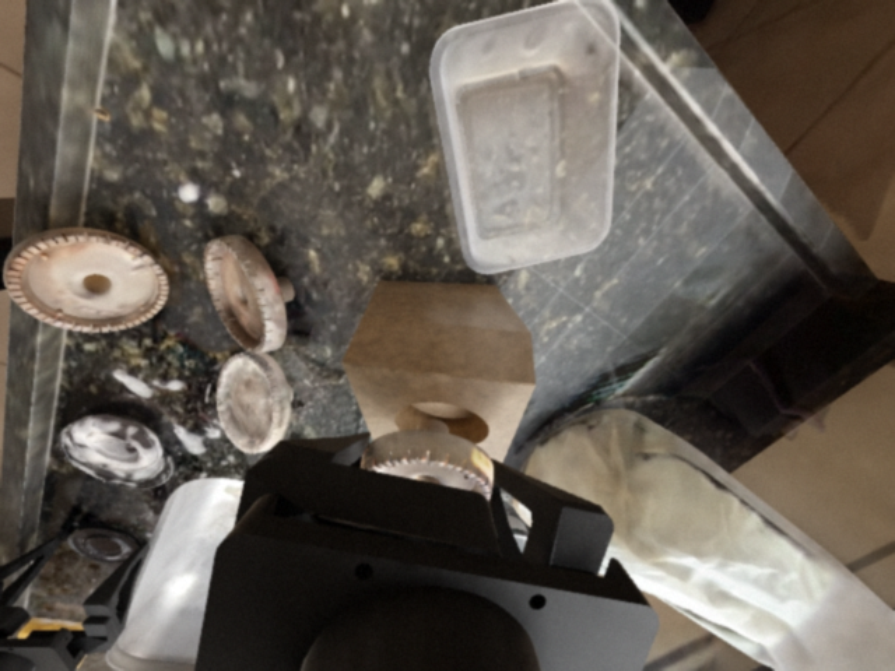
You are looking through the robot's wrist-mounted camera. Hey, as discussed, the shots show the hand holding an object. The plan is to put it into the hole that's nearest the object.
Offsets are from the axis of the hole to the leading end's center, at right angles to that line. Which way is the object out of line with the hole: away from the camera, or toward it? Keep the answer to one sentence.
It is out of line toward the camera.

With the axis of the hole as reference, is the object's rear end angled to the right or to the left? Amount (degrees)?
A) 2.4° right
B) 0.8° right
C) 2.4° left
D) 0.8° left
A

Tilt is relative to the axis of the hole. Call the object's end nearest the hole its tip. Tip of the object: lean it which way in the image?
Right

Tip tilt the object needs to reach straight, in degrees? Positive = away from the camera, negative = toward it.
-8.2°

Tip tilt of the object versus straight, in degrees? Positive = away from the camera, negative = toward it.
+8.2°

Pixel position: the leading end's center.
(432, 427)

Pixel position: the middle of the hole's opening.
(441, 427)

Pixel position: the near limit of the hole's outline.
(445, 403)

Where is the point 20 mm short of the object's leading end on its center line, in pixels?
(428, 459)

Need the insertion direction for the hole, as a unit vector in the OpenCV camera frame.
[0.12, -0.73, 0.68]

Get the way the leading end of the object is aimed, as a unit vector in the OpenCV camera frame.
[0.07, -0.63, 0.77]

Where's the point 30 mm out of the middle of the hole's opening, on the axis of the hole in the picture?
(433, 476)

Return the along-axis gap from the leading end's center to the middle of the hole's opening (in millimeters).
5.9 mm

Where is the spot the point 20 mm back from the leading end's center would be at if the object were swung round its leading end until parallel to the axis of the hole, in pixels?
(427, 461)

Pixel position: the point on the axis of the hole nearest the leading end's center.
(440, 436)

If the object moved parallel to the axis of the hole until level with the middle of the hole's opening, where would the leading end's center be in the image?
(434, 419)
